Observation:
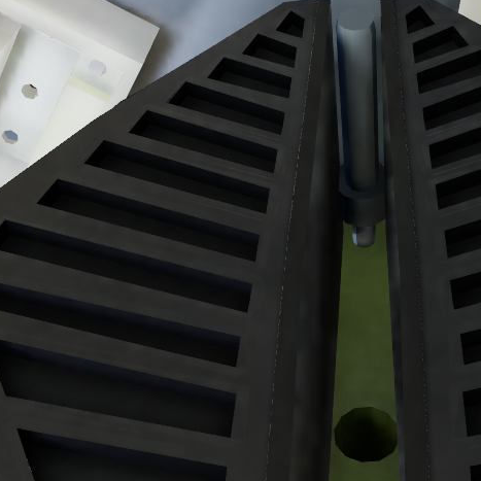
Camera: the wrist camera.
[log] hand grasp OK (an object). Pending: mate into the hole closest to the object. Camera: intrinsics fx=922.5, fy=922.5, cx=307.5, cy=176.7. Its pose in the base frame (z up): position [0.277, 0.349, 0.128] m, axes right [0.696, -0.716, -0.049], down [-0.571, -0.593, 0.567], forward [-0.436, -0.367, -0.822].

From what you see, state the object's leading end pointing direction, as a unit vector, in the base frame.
[-0.67, -0.73, -0.16]
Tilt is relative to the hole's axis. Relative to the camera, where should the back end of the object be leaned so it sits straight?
Away from the camera
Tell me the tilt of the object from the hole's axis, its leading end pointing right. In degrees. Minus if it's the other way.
1.2
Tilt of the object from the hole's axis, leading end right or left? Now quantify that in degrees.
1.2° right
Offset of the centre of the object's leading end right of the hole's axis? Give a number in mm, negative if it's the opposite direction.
-0.3
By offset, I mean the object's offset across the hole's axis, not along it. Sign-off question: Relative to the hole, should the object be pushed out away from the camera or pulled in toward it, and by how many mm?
In toward the camera, 6.5 mm
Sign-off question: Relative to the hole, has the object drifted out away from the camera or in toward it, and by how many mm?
Out away from the camera, 6.5 mm
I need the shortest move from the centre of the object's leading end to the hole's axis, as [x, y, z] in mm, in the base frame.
[0.2, -0.2, 6.5]
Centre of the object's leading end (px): (364, 238)
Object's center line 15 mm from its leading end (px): (361, 133)
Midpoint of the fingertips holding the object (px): (360, 130)
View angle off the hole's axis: 39.9°
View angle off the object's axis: 42.2°
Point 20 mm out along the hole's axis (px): (367, 305)
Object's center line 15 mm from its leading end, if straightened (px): (364, 118)
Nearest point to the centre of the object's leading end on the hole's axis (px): (367, 277)
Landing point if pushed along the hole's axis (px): (364, 391)
